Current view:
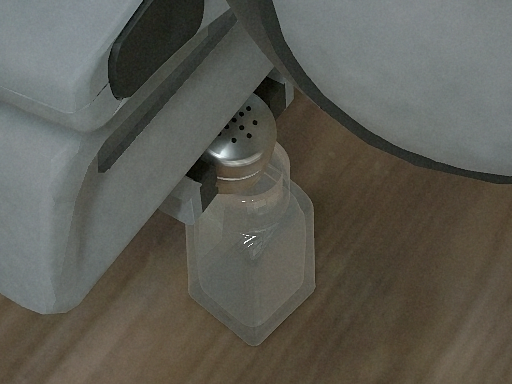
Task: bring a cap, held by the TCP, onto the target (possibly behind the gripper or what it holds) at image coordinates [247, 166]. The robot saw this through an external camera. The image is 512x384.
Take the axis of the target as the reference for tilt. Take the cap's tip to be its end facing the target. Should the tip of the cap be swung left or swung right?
It should be swung right.
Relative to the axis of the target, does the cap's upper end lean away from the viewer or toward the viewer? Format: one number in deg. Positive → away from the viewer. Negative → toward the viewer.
-9
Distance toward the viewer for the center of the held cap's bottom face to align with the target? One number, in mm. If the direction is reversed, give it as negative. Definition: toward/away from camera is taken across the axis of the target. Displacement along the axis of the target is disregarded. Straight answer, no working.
-5.1
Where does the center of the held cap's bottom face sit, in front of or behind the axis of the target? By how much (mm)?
In front, 5.1 mm
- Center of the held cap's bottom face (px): (221, 150)
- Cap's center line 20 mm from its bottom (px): (232, 123)
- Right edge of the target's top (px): (290, 164)
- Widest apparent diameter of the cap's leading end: 96 px
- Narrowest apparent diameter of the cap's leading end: 84 px
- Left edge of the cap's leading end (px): (174, 148)
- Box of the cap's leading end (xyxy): [174, 107, 268, 194]
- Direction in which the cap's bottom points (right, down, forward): [-0.20, 0.40, 0.89]
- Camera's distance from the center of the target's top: 42.8 cm
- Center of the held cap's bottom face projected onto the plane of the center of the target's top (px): (223, 179)
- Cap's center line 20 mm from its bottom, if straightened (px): (219, 115)
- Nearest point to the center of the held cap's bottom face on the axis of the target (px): (246, 136)
